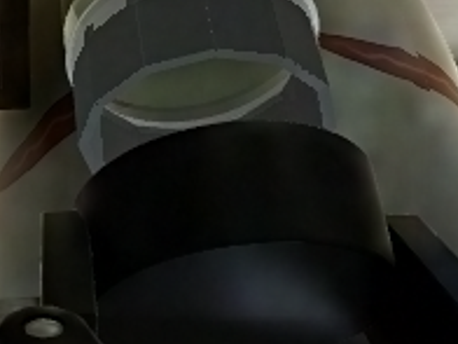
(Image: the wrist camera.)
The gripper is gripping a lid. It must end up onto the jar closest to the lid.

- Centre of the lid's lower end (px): [219, 204]
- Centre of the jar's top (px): [207, 137]
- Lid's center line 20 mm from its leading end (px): [238, 316]
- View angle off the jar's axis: 53 degrees
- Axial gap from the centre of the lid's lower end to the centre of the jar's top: 12 mm
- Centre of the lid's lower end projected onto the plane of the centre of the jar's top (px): [209, 146]
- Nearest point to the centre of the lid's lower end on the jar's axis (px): [217, 196]
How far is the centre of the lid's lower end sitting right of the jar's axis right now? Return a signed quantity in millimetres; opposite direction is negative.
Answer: 0
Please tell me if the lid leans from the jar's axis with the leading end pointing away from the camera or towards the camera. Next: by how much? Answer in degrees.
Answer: Towards, 4 degrees
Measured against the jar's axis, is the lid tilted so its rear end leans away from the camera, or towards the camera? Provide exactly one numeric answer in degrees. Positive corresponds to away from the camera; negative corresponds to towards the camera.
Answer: 4
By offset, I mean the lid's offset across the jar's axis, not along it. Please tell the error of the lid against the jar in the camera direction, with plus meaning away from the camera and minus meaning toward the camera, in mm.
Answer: +3 mm
